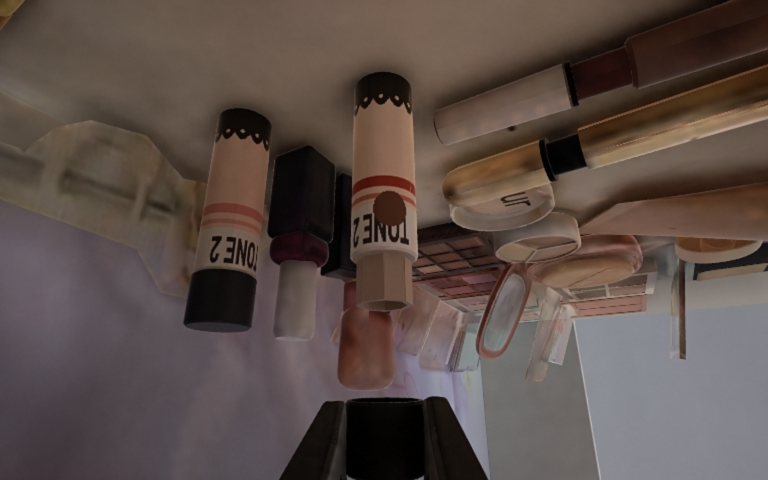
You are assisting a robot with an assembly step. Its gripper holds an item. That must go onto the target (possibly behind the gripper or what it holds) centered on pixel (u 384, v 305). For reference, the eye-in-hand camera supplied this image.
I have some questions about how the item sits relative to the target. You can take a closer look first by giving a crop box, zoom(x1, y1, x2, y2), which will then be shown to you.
zoom(230, 240, 470, 480)
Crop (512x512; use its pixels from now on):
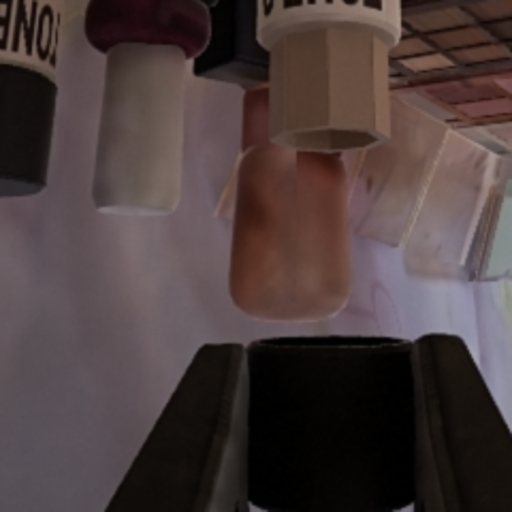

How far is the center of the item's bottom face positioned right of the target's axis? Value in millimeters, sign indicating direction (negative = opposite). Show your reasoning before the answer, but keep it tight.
Leading end at (331, 341), target at (329, 140)
Gap along the axis ≈ 23.7 mm
Pushed straight on, it lands at (329, 137)
Its miss has a component of 0.0 px left
Scale that way ≈ 7.98 px/mm
Offset = 0.0 / 7.98 = 0.0 mm
Final answer: 0.0

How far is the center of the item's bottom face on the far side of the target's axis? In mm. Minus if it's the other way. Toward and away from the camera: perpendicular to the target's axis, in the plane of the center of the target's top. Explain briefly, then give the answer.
Leading end at (331, 341), target at (329, 140)
Gap along the axis ≈ 23.7 mm
Pushed straight on, it lands at (329, 137)
Its miss has a component of 2.6 px towards the camera
Scale that way ≈ 1.75 px/mm
Offset = 2.6 / 1.75 = 1.5 mm
Final answer: -1.5

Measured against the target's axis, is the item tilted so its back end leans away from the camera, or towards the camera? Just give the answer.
away
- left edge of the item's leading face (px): (245, 341)
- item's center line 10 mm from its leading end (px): (331, 436)
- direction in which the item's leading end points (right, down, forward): [-0.01, -0.96, 0.29]
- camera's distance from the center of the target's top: 11.5 cm
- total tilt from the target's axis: 5°
